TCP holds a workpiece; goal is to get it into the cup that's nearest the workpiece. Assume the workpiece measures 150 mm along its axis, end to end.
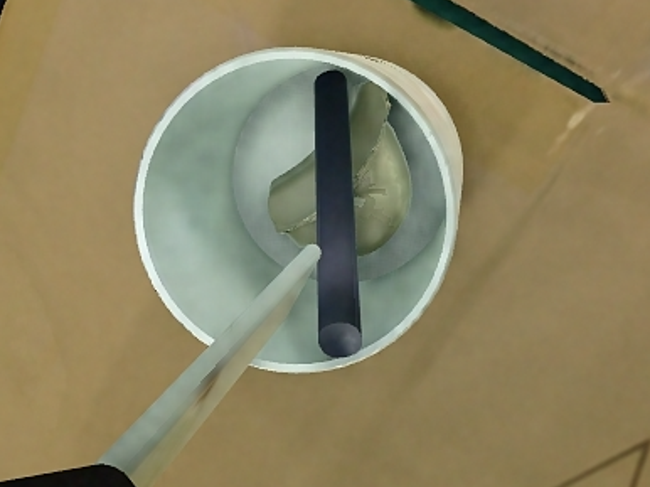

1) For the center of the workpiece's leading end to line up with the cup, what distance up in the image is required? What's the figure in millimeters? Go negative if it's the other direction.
+10
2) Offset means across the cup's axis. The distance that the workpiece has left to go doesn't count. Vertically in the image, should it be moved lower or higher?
Higher
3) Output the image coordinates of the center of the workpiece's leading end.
(295, 283)
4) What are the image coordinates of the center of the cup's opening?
(284, 220)
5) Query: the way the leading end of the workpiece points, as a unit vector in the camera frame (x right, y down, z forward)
[0.31, -0.33, 0.89]
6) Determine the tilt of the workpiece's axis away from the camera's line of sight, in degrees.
20
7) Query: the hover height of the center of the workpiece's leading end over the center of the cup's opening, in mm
21
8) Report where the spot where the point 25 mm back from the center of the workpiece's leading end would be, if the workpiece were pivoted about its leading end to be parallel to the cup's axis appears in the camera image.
(268, 314)
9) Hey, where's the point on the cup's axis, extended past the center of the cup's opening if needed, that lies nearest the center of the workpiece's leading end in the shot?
(263, 237)
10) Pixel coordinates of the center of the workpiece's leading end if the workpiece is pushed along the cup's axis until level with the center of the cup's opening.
(313, 262)
